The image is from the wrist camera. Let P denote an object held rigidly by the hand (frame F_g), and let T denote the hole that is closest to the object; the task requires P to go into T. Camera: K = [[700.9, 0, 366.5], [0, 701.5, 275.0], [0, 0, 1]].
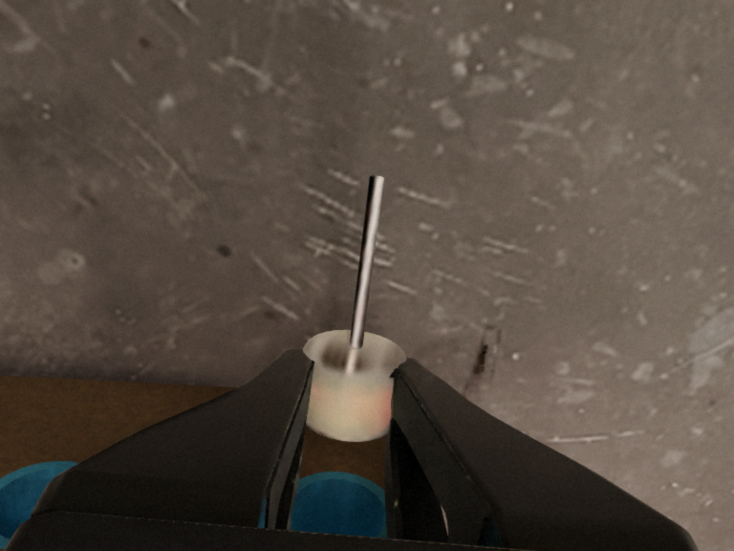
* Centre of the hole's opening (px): (338, 511)
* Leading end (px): (347, 418)
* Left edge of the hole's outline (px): (290, 506)
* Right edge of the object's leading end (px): (397, 424)
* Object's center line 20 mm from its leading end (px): (358, 322)
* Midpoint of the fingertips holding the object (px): (349, 379)
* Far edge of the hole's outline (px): (342, 479)
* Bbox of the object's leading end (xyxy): [296, 394, 397, 446]
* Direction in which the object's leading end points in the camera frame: [-0.12, 0.95, 0.30]
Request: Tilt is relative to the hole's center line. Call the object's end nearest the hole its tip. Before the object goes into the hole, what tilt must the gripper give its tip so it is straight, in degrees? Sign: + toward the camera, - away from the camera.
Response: -7°
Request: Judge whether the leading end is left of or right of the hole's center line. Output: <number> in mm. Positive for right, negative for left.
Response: -0.5
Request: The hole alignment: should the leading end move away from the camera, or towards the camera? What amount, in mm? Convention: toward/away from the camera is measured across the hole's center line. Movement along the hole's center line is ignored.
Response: 1.7 mm away
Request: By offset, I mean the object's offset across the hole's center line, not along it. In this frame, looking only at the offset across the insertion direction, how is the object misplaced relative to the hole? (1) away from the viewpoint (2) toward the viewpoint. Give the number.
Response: 2
